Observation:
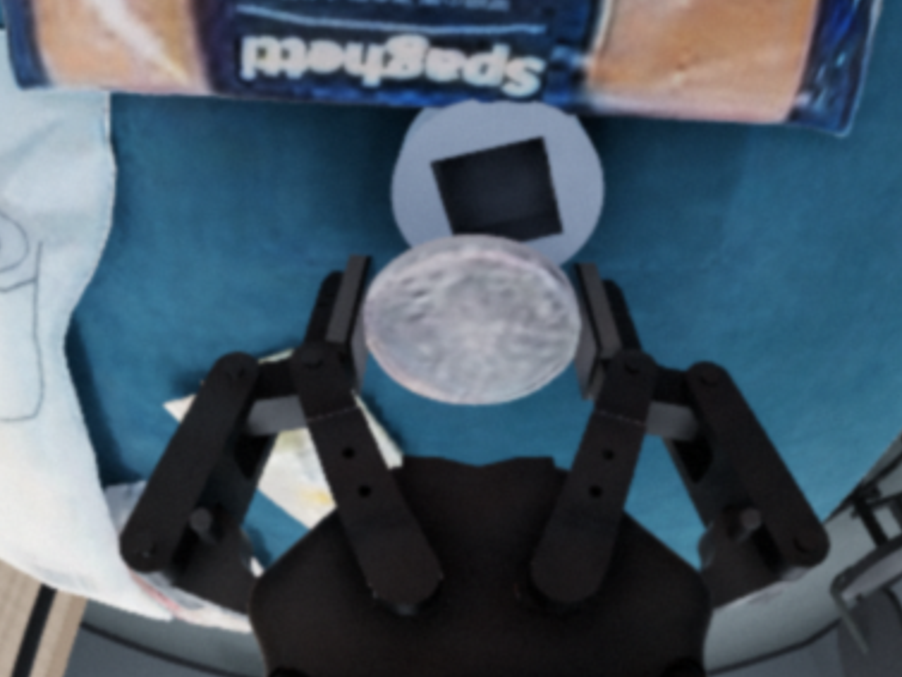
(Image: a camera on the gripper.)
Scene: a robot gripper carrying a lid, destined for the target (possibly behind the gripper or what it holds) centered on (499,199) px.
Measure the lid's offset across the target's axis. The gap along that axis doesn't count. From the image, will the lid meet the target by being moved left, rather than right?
No
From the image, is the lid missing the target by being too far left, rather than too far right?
Yes
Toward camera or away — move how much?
32.6 mm toward the camera.
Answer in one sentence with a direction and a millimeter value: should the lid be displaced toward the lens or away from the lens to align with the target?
It should be displaced 32.6 mm toward the lens.
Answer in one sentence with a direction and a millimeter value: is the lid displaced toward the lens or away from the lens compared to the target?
It is displaced 32.6 mm away from the lens.
